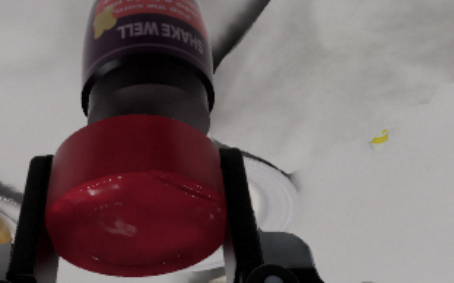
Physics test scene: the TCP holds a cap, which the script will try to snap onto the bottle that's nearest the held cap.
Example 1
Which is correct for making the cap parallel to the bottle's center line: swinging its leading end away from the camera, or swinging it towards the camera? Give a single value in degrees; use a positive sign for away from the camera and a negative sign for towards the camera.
-3.3
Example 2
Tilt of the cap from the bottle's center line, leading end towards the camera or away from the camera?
Away
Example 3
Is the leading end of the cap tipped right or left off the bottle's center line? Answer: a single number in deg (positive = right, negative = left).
+0.1
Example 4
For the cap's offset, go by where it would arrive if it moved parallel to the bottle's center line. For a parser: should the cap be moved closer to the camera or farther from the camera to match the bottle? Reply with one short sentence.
It should be moved farther from the camera.
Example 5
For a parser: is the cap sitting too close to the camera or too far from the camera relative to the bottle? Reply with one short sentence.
It is too close to the camera.
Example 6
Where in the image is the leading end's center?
(138, 172)
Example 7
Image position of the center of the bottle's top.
(149, 127)
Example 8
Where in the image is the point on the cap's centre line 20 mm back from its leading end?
(138, 232)
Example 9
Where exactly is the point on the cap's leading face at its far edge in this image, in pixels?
(139, 220)
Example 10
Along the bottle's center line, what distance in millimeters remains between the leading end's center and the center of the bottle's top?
26.0 mm
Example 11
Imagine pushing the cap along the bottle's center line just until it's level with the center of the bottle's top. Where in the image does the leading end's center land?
(137, 107)
